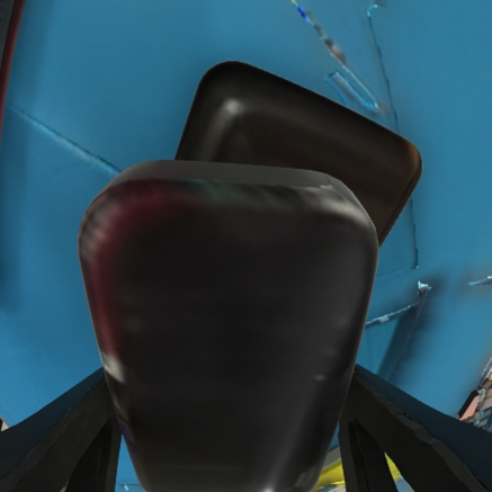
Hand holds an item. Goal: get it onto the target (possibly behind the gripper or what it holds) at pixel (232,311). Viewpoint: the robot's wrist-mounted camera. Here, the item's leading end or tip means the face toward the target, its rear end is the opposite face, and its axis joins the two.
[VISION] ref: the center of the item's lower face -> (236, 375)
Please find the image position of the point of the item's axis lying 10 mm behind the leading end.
(237, 404)
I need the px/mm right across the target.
3.3
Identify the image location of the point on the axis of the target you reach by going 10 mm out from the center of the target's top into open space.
(232, 332)
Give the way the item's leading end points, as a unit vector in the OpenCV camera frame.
[0.01, -0.47, 0.88]
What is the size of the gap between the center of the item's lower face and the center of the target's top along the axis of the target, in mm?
20.0
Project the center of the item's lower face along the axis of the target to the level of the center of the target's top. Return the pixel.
(236, 329)
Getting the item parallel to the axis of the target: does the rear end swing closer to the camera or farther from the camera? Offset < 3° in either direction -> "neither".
neither
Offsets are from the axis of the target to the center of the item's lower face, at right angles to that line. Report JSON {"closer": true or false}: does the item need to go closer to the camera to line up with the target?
{"closer": true}
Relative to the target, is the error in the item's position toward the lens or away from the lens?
Away from the lens
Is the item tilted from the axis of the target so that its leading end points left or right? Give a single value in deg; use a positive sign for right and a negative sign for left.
-1
